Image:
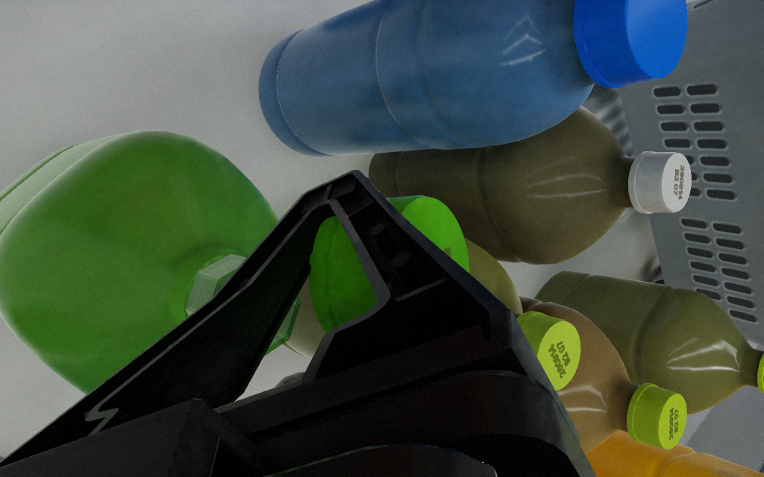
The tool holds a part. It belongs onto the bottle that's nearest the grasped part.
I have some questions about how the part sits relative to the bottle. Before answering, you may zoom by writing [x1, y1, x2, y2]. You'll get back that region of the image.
[90, 70, 480, 460]
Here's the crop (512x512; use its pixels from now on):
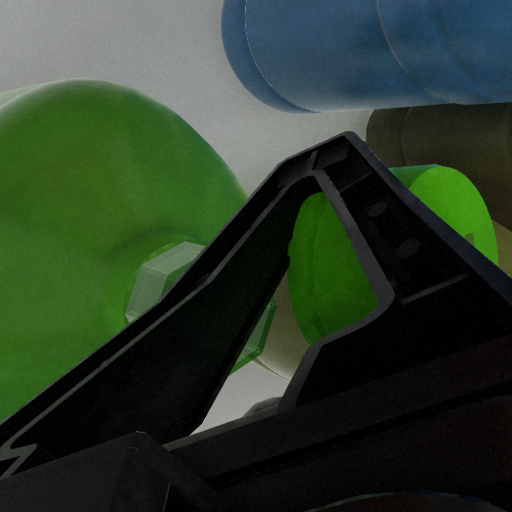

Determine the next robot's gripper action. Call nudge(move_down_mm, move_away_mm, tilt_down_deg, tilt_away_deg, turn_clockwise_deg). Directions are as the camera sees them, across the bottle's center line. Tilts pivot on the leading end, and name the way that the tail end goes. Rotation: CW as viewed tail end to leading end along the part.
nudge(14.8, -3.6, 12, -13, 0)
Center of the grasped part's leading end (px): (357,268)
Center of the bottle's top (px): (217,315)
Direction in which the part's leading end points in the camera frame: [-0.80, 0.06, 0.60]

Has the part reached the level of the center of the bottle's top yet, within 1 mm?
No
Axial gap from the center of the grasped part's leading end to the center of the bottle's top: 34.4 mm
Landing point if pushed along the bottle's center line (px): (256,246)
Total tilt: 18 degrees
